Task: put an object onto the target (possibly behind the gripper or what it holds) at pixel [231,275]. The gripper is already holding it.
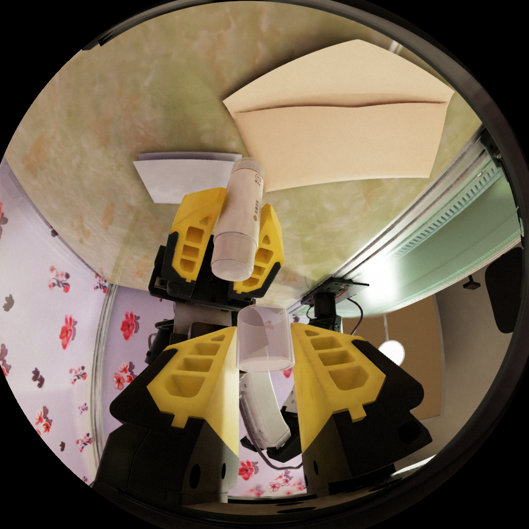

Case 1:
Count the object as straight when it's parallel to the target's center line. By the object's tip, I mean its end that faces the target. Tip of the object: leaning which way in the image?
Left
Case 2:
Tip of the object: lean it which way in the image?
Right
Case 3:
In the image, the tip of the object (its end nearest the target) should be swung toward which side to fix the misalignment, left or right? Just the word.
right
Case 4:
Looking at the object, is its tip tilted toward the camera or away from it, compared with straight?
away
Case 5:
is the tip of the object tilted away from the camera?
yes
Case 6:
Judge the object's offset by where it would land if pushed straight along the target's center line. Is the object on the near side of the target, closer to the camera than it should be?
No
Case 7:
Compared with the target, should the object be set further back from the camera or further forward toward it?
Further forward
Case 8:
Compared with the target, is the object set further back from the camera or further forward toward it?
Further back
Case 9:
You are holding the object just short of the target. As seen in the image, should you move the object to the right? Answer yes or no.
No
